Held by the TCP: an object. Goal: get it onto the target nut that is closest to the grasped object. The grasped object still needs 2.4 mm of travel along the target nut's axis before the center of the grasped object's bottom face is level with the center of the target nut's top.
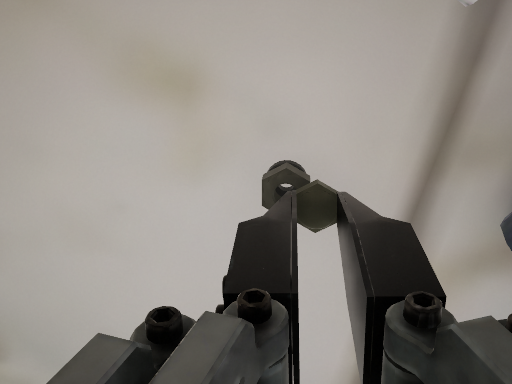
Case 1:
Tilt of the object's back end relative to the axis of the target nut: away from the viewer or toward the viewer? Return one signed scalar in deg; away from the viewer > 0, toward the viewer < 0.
-1
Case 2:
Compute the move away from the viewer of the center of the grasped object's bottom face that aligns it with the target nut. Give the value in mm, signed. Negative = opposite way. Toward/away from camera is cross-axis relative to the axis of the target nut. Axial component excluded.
-1.4
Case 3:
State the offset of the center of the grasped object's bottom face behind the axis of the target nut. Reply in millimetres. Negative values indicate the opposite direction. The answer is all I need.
1.4
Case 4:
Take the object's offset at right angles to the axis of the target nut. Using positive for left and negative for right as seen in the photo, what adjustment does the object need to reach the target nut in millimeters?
+8.6 mm
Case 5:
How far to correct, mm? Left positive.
8.6 mm
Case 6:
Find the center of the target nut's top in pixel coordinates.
(285, 195)
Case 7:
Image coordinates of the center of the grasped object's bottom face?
(315, 203)
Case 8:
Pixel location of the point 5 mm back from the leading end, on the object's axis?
(316, 210)
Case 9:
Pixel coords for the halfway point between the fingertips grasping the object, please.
(315, 198)
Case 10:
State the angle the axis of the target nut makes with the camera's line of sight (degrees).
23°
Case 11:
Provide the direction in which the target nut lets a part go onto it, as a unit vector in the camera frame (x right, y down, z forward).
[0.09, -0.38, 0.92]
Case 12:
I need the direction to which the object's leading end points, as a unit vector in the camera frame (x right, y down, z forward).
[0.07, -0.36, 0.93]
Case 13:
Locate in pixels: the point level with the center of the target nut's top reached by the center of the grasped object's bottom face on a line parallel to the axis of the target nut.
(315, 199)
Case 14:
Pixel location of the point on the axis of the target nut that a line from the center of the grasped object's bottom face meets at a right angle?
(285, 198)
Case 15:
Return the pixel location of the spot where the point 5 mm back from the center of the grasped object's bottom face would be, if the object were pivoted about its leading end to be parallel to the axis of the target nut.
(316, 210)
